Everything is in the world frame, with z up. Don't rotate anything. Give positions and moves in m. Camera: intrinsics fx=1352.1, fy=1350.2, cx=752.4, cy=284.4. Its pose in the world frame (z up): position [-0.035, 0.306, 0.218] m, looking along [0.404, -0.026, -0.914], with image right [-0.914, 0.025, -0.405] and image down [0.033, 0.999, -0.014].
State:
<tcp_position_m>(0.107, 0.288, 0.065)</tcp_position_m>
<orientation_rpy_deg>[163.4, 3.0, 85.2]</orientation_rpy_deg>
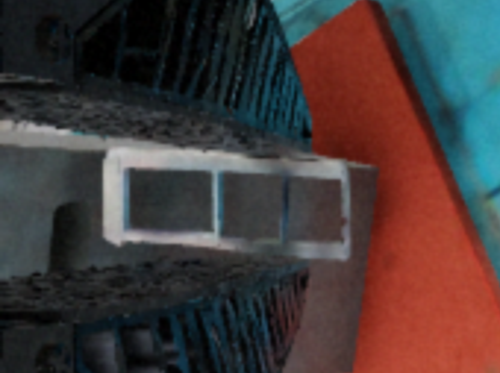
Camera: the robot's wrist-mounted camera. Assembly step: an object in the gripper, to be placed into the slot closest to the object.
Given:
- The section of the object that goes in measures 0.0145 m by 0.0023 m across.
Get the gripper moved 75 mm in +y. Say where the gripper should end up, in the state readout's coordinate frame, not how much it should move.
(0.107, 0.363, 0.065)

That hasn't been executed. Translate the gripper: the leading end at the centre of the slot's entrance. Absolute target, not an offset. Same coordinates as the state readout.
(0.115, 0.298, 0.065)
